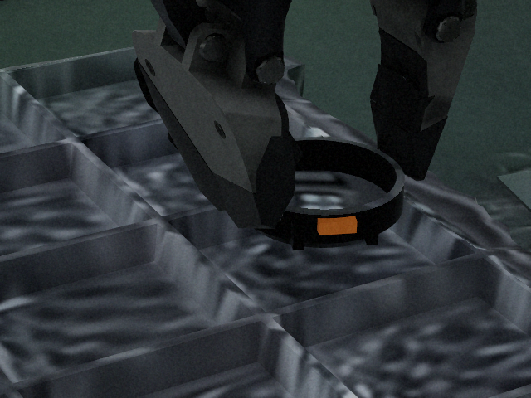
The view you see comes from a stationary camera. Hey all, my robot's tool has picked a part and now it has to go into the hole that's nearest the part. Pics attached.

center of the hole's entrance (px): x=319, y=236
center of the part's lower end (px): x=317, y=211
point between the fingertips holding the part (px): x=313, y=191
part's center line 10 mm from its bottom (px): x=319, y=179
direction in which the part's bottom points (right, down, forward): [-0.02, 0.89, 0.46]
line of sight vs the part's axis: 62.0 degrees
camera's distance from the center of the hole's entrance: 46.9 cm
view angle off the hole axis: 61.0 degrees
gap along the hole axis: 4.2 mm
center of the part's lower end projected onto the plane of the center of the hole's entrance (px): x=317, y=225
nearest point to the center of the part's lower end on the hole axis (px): x=319, y=223
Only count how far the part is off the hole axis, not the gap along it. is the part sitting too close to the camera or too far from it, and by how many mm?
too far from the camera, 6.7 mm
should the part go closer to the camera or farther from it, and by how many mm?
closer to the camera, 6.7 mm
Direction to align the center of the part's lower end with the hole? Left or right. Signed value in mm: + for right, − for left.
0.8
